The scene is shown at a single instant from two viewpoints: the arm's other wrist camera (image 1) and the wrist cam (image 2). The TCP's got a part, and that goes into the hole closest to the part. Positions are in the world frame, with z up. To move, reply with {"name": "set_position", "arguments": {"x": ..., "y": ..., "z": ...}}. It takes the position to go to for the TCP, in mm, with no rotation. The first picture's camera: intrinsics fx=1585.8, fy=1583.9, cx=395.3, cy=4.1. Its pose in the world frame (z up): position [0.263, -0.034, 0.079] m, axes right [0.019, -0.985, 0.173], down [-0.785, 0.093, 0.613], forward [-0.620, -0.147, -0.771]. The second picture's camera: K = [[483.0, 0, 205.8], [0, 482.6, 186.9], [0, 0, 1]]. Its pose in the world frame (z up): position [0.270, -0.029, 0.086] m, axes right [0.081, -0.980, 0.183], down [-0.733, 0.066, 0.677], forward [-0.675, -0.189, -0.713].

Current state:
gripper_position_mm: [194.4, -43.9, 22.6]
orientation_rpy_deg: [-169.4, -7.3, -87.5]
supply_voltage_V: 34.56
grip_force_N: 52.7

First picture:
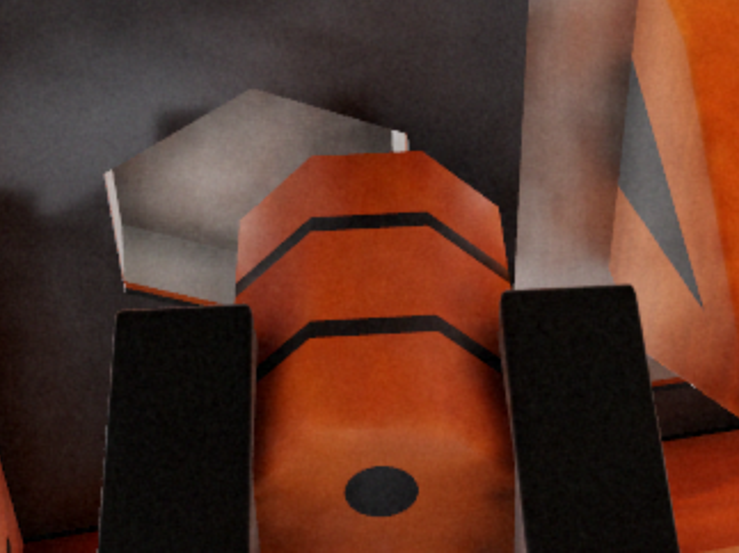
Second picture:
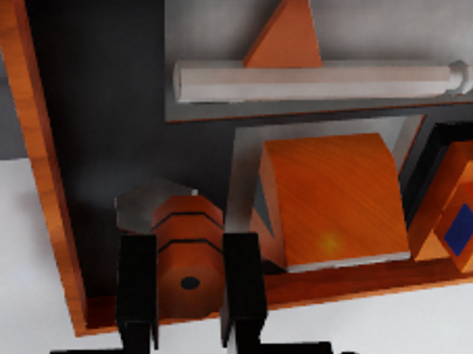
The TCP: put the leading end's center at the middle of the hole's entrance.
{"name": "set_position", "arguments": {"x": 193.9, "y": -38.0, "z": 18.5}}
